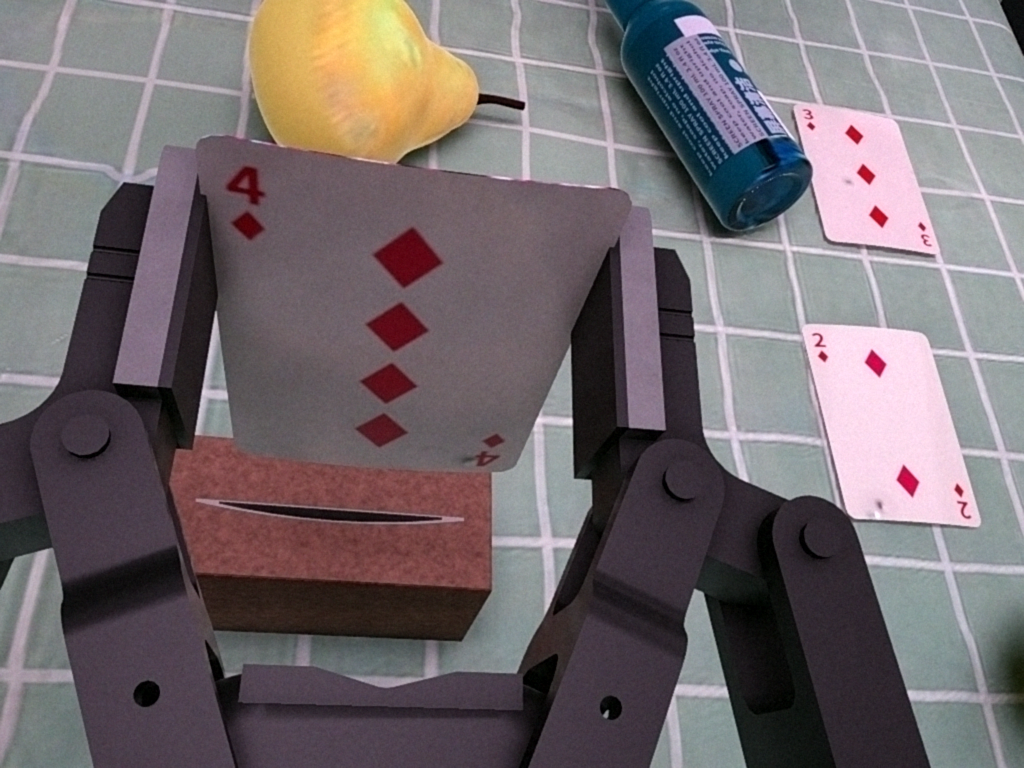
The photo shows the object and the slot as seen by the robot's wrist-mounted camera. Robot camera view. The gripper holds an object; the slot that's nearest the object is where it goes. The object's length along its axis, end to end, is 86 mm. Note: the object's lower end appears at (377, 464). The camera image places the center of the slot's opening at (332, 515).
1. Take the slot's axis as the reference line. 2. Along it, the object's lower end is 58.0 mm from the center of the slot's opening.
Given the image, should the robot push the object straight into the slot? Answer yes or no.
No. Move the object 8.3 mm to the left and 12.1 mm further from the camera. Then guide it straight in.
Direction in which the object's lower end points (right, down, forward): [-0.19, 0.51, 0.84]
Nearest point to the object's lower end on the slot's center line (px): (345, 407)
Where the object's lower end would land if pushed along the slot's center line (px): (357, 562)
